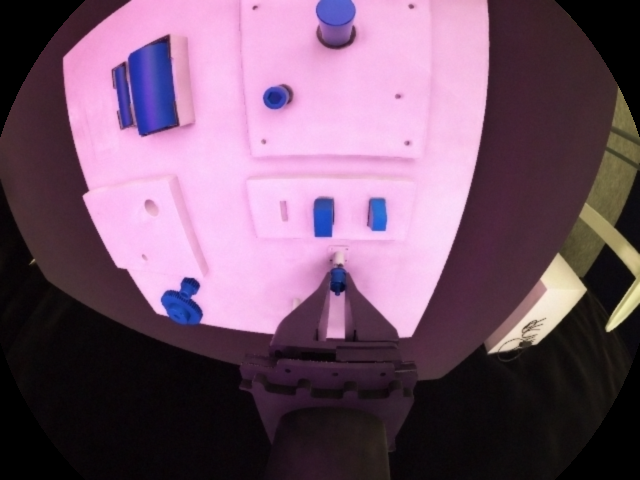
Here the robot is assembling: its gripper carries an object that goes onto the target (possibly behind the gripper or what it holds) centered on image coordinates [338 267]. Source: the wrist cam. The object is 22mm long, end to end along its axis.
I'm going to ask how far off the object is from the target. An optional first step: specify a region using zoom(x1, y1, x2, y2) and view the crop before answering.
zoom(280, 220, 380, 320)
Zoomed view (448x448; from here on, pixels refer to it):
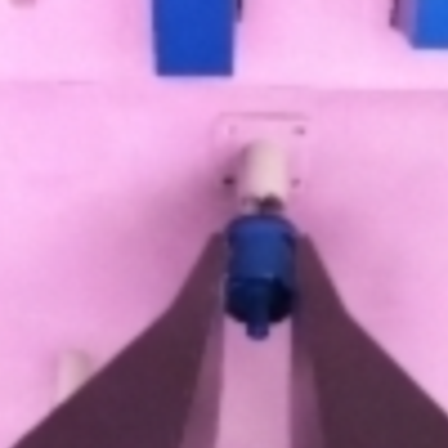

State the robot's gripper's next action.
Shift the object 4 mm to the near side. Then guide it straight on.
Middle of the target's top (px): [261, 211]
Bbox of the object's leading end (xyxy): [220, 210, 301, 267]
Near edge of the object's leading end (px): [261, 210]
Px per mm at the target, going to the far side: 4.2
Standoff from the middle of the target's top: 3 mm
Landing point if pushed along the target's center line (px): [260, 227]
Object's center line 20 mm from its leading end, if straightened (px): [259, 325]
